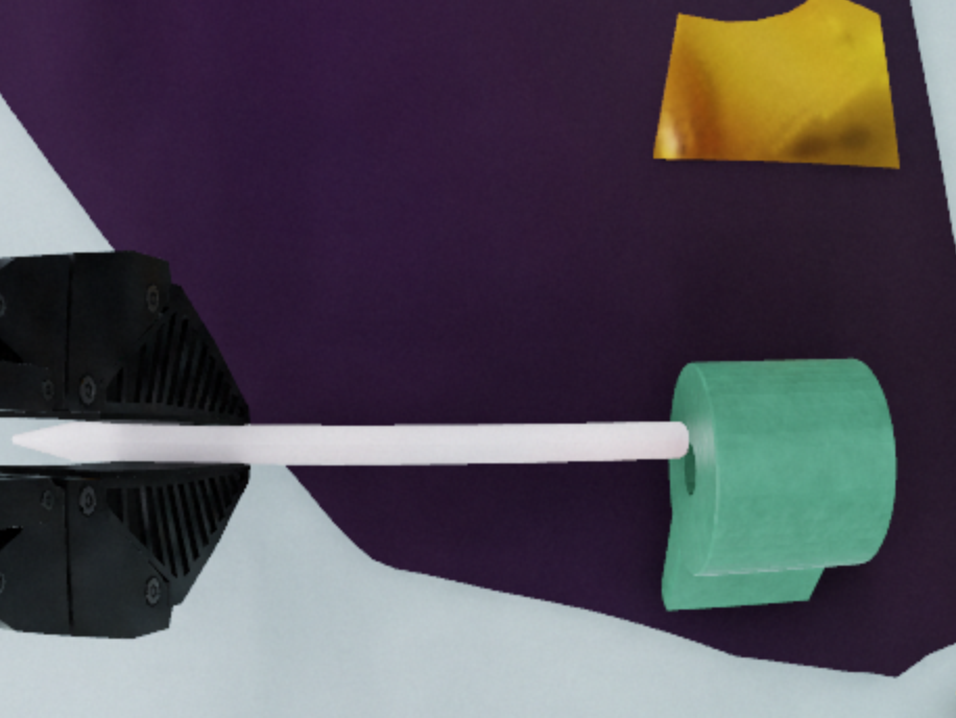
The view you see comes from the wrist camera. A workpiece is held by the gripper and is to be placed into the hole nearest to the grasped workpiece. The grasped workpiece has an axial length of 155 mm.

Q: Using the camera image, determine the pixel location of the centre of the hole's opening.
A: [690, 469]
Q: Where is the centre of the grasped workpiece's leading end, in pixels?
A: [683, 439]
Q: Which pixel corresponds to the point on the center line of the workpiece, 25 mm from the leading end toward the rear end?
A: [581, 442]
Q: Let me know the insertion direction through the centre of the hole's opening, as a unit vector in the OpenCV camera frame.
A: [1.00, -0.01, 0.04]
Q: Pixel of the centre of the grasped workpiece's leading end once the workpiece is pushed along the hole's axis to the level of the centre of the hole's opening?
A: [687, 439]
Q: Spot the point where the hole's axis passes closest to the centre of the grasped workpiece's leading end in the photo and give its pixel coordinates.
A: [685, 469]
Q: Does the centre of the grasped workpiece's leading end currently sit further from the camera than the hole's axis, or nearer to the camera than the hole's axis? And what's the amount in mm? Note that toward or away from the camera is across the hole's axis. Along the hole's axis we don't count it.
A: Unclear from this view: somewhere between 1 mm nearer and 9 mm further. A closer look or another angle would help.
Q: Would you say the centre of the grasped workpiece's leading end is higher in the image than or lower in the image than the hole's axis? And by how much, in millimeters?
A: higher, 7 mm
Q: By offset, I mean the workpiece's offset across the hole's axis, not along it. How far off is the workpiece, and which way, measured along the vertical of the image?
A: 7 mm toward the top
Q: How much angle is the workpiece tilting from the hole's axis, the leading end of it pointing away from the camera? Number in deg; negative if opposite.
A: 8.8
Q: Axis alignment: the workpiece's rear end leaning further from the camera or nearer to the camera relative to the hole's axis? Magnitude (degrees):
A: nearer, 8.8°
